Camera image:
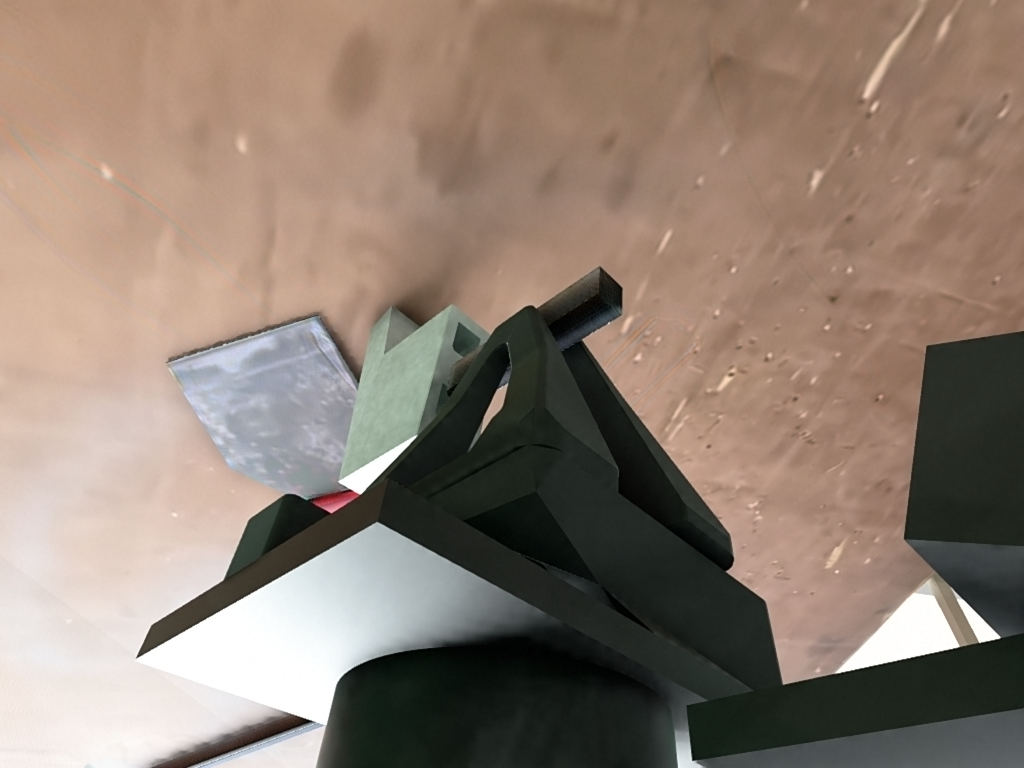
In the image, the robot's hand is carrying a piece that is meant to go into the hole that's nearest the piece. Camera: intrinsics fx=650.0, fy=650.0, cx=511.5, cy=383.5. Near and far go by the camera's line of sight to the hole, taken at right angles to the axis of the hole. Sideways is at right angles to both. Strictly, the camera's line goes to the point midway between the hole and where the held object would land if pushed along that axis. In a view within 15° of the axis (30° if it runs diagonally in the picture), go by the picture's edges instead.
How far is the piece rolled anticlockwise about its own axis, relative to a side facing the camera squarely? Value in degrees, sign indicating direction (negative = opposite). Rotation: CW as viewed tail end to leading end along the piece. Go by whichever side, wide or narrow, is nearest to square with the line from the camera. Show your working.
Across its leading end, its midline runs from (449, 378) to (471, 395)
Square to the camera, that would run from (452, 373) to (468, 400)
So it's rolled about 34° anticlockwise
=> 34

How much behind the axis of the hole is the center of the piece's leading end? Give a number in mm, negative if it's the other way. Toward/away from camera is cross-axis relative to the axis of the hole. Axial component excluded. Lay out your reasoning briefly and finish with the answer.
Leading end at (460, 387), hole at (451, 407)
Gap along the axis ≈ 4.0 mm
Pushed straight in, it lands at (451, 392)
Its miss has a component of 8.6 px away from the viewer
Scale that way ≈ 2.16 px/mm
Offset = 8.6 / 2.16 = 4.0 mm
=> 4.0

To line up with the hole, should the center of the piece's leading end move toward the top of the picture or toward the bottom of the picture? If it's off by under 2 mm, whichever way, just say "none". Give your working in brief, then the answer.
Leading end at (460, 387), hole at (451, 407)
Gap along the axis ≈ 4.0 mm
Pushed straight in, it lands at (451, 392)
Its miss has a component of 12.6 px toward the top of the picture
Scale that way ≈ 3.33 px/mm
Offset = 12.6 / 3.33 = 3.8 mm
=> Down

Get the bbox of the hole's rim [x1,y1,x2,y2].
[434, 382, 467, 433]

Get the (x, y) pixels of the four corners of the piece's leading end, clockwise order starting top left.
(452, 364), (474, 380), (468, 409), (445, 393)

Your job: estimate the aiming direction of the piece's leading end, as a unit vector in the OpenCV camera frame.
[-0.70, 0.40, 0.59]
